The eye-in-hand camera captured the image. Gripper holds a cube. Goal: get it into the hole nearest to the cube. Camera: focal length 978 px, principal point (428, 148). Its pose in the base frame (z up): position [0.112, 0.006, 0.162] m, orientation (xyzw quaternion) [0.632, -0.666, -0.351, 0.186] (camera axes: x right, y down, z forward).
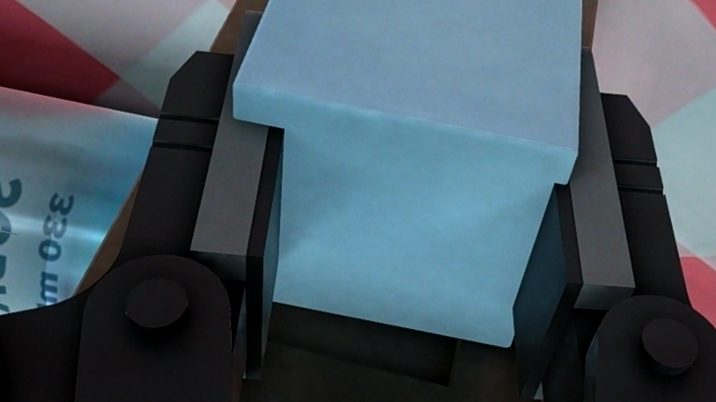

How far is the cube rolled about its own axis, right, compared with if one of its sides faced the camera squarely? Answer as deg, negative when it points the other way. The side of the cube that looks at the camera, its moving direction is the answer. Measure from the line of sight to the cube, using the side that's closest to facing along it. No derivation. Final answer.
-2
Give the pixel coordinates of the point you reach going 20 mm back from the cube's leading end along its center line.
(412, 110)
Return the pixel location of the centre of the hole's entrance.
(339, 226)
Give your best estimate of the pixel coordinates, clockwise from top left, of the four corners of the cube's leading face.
(298, 106), (526, 150), (509, 349), (233, 296)
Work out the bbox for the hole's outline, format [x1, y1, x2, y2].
[145, 96, 499, 387]
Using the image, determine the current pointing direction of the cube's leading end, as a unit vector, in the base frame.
[-0.96, 0.26, 0.04]
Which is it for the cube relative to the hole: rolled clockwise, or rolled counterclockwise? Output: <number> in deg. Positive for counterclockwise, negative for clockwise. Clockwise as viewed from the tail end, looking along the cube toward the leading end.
4
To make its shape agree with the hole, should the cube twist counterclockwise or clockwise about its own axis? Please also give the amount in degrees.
4 degrees clockwise
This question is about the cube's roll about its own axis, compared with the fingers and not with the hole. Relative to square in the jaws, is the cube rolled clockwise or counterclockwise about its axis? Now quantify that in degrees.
8 degrees clockwise
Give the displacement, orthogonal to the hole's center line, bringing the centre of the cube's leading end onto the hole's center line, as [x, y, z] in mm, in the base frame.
[1.8, 6.7, 2.4]
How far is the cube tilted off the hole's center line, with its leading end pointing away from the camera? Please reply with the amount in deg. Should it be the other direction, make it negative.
-2
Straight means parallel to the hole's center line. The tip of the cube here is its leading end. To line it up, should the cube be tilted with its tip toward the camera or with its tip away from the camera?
Tilt it 2° with its tip away from the camera.
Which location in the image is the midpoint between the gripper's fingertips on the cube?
(408, 119)
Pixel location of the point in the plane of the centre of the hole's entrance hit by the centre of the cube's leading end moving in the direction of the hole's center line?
(392, 224)
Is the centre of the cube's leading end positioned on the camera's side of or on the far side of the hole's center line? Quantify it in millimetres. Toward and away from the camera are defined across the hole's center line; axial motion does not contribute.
1.4 mm to the far side
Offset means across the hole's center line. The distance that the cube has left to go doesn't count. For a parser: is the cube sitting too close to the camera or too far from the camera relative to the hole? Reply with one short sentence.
It is too far from the camera.
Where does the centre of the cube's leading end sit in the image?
(394, 216)
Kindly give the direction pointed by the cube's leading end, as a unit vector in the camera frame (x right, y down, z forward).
[-0.14, 0.70, 0.70]
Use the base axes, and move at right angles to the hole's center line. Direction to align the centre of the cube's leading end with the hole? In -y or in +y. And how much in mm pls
6.7 mm +y
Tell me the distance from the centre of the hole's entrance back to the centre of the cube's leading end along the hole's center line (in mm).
1.8
